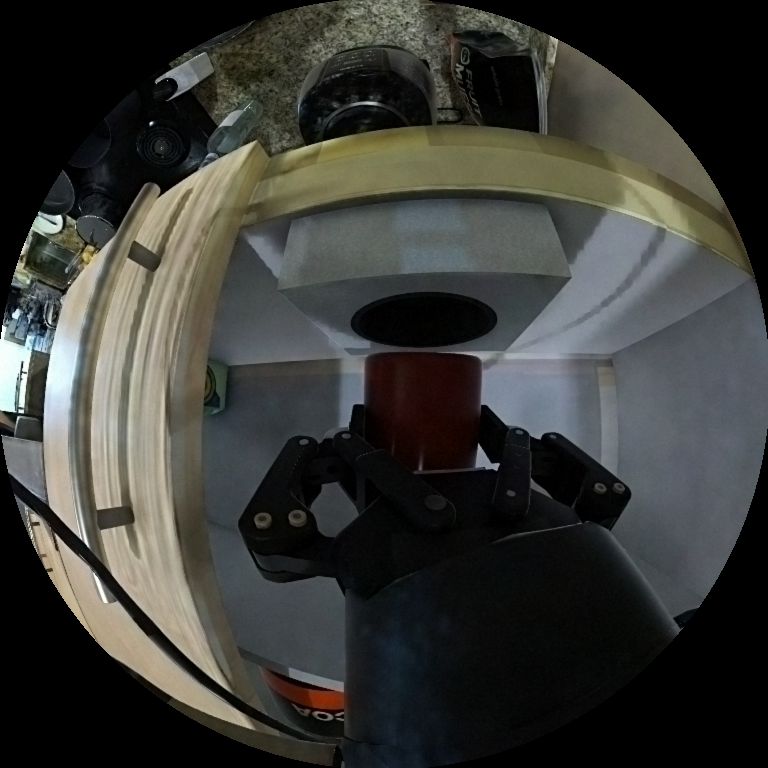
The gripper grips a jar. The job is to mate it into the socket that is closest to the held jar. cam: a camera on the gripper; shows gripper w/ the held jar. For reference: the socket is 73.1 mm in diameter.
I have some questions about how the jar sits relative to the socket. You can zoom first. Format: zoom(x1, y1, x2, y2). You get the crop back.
zoom(260, 190, 560, 490)
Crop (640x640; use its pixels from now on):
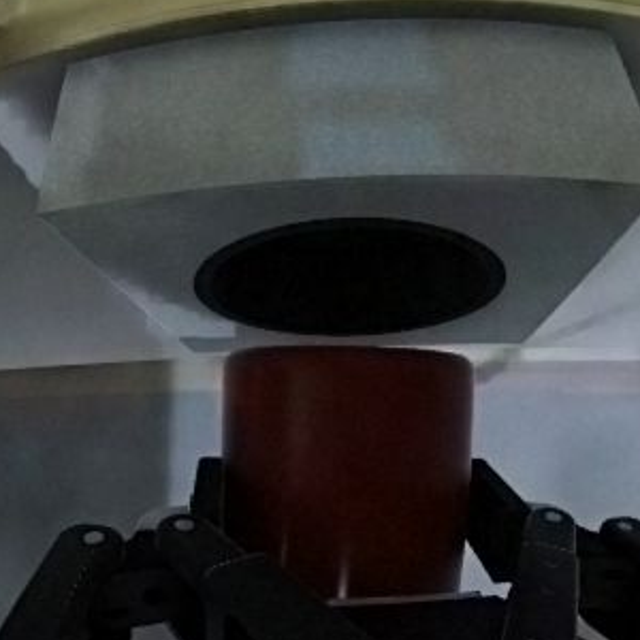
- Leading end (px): (348, 352)
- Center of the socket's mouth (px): (350, 291)
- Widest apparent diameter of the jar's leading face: 241 px
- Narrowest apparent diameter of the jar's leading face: 12 px
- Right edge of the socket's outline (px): (486, 289)
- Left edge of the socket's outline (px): (213, 298)
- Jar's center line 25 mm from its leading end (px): (346, 439)
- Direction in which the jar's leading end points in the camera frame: [0.02, -1.00, -0.06]
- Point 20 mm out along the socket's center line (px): (352, 365)
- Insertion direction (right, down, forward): [0.00, -0.99, 0.16]
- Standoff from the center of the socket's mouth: 12 mm
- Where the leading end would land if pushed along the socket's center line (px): (347, 313)
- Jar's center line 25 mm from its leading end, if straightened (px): (350, 439)
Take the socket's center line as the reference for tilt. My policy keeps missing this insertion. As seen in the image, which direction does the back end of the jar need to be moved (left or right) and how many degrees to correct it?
Right, 3 degrees
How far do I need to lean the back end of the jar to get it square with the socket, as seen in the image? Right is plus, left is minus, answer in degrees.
3°
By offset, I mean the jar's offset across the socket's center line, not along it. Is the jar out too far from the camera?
Yes
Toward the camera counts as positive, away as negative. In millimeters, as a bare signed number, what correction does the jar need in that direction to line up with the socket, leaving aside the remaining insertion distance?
17
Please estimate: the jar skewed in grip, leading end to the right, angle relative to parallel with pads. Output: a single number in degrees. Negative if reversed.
0
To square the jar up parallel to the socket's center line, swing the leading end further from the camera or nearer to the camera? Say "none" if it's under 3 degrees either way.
Further
